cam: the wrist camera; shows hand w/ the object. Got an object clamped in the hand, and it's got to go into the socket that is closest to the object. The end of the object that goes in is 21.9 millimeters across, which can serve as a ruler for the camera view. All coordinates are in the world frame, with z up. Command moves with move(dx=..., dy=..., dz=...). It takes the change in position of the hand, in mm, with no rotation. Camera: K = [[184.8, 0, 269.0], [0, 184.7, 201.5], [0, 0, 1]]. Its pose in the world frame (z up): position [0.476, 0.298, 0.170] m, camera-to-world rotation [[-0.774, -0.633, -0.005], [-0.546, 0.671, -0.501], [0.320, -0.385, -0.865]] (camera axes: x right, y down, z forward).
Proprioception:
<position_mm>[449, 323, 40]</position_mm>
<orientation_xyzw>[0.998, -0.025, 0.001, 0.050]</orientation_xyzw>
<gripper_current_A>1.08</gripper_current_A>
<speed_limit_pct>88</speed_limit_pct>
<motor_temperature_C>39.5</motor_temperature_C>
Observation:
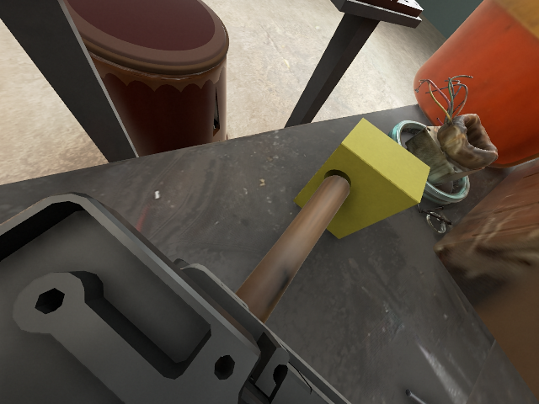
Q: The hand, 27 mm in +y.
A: move(dx=0, dy=27, dz=0)
